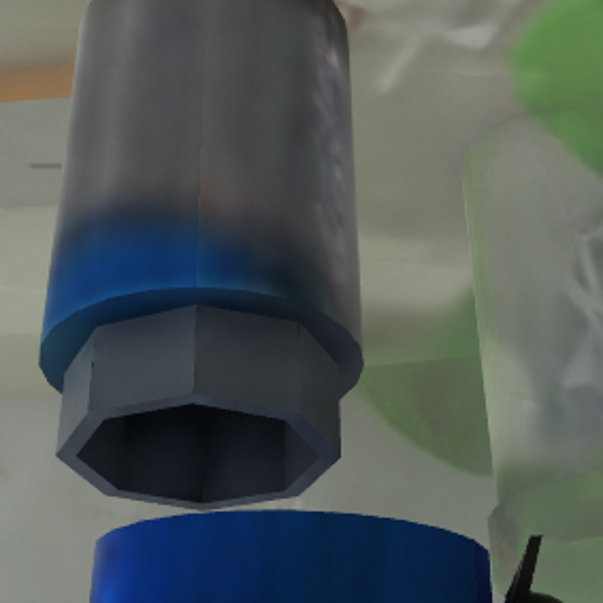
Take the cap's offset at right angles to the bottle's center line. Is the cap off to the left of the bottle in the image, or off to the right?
It's off to the right.
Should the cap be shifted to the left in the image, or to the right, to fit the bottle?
It should be shifted to the left.
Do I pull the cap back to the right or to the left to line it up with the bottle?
left
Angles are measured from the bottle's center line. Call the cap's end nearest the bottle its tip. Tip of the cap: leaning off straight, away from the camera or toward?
Toward
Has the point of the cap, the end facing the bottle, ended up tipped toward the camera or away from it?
Toward the camera
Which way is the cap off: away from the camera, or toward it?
toward
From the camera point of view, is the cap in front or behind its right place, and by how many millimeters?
In front, 6 mm
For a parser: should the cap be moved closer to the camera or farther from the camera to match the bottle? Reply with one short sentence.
It should be moved farther from the camera.
